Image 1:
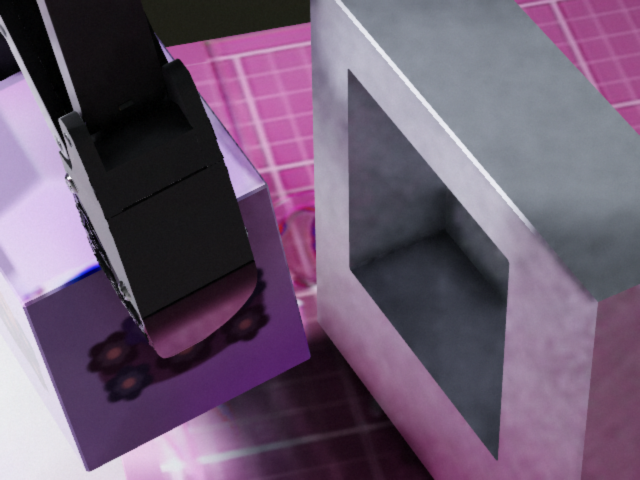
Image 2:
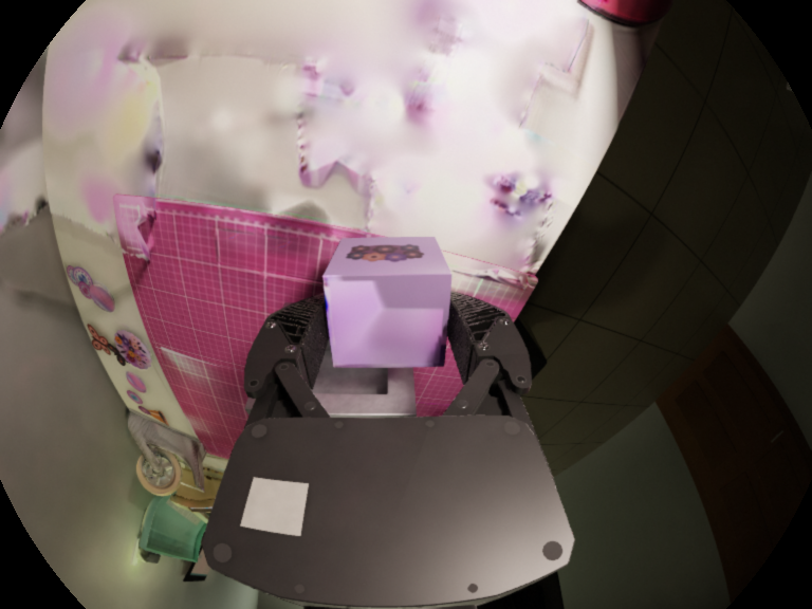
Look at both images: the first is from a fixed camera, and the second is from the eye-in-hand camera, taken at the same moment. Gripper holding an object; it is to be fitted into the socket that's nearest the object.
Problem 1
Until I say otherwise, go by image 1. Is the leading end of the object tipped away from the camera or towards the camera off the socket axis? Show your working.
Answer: If it were straight, the object would be seen about 73° from end-on
It's seen about 79° from end-on
Its rear end leans 79 - 73 = 6° away from the camera, so its leading end points towards the camera
So: towards

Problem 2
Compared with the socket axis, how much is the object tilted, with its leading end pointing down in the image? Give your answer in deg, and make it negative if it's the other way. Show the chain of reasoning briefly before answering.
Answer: Leading end at [227, 184]
50 mm back along its center line: [40, 281]
If it were straight, that would be at [34, 259]
The difference has a component of 22.0 px down in the image
At about 4.32 px/mm, that's 22.0 / 4.32 = 5.1 mm
Its rear end leans asin(5.1 / 50) = 6° that way, so its leading end points up in the image
So: -6

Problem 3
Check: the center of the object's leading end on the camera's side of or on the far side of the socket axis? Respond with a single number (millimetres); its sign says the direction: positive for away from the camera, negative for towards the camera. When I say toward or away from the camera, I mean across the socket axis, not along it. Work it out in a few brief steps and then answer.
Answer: Image 1: leading end at [227, 184], socket at [423, 265]
Image 2: leading end at [388, 337], socket at [341, 358]
Let g be the gap along the axis, d the offset away from image 1's camera, and s the offset downward in image 1
s ≈ -34.9 mm
In image 1 it looks 35.4 mm out along the axis: 0.93 g + 0.36 d + 0.01 s = 35.4
In image 2 it looks 33.9 mm across the axis (right is positive): 0.82 d - 0.57 s = 33.9
Solving: g = 31.8 mm, d = 17.1 mm
So: +17.1
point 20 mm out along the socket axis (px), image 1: [348, 296]
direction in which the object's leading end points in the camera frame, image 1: [0.86, -0.46, 0.21]
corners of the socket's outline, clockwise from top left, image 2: [306, 328], [387, 328], [387, 394], [288, 392]
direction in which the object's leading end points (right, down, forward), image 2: [-0.01, 0.87, 0.49]
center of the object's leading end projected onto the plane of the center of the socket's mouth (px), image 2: [389, 367]
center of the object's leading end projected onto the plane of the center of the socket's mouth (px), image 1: [345, 138]
